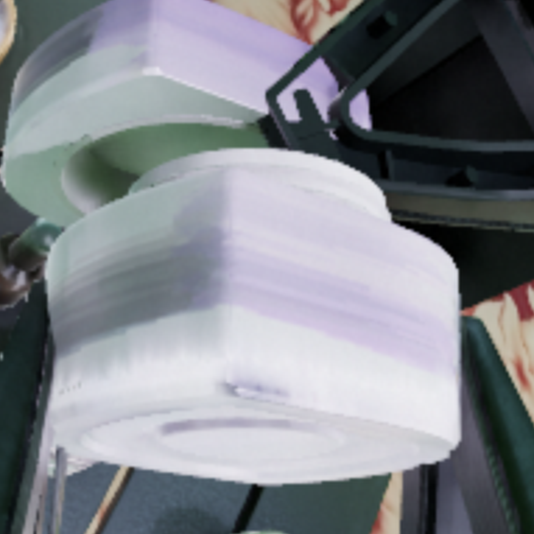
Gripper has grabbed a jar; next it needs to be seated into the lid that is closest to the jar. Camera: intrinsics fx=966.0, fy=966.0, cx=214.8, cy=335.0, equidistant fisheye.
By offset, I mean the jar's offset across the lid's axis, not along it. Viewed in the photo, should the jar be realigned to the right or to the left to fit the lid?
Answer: Left
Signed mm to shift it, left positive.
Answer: 9.6 mm
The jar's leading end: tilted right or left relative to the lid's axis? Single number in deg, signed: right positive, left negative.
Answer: 1
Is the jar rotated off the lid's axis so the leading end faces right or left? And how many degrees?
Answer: 1 degree right
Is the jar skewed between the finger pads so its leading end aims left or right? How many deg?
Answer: 1 degree left
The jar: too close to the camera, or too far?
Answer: Too close
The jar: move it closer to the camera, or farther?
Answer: Farther
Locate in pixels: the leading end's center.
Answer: [255, 209]
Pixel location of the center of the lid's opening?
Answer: [189, 189]
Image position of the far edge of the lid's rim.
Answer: [191, 241]
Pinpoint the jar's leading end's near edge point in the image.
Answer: [261, 148]
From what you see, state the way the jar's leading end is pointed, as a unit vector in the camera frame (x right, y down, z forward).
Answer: [0.03, -0.95, 0.30]
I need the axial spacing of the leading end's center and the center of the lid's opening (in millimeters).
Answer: 7.2
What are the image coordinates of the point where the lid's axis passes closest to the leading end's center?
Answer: [187, 233]
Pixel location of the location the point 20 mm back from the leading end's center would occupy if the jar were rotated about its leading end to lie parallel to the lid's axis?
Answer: [256, 349]
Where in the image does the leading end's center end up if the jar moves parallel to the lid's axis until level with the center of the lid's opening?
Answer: [255, 163]
